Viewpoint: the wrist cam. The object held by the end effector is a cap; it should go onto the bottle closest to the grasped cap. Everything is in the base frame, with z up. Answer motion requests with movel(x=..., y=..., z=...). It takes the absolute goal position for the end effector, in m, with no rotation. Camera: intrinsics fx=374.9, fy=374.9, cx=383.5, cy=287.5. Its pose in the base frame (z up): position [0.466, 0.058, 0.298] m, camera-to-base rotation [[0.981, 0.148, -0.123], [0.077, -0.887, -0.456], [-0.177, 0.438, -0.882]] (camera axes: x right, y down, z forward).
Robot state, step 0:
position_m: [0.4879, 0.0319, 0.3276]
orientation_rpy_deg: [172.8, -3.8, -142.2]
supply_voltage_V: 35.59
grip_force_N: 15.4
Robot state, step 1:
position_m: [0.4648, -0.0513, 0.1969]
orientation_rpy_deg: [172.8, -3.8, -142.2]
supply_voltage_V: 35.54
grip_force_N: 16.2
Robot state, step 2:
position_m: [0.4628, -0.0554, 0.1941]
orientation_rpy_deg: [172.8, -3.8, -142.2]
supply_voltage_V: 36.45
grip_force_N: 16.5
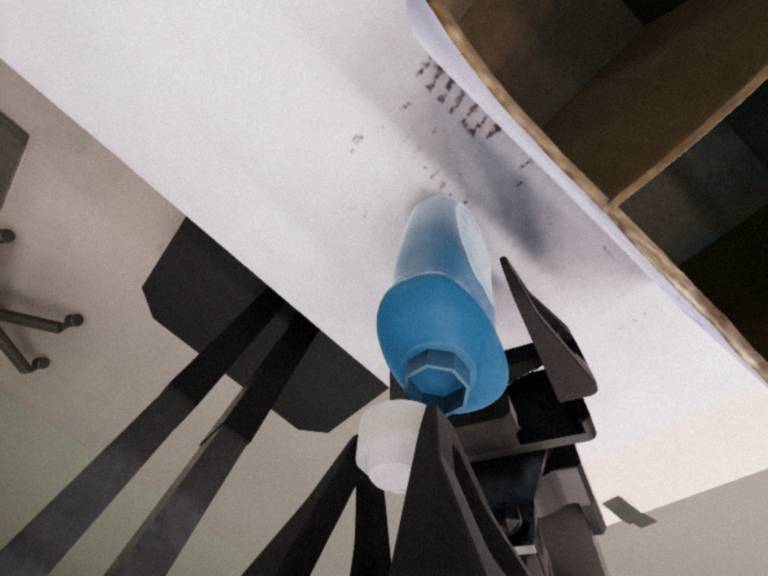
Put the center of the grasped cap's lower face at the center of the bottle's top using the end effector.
movel(x=0.4740, y=-0.0431, z=0.1855)
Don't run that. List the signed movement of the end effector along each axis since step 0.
[-0.0251, -0.0873, -0.1335]
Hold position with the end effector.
movel(x=0.4628, y=-0.0554, z=0.1941)
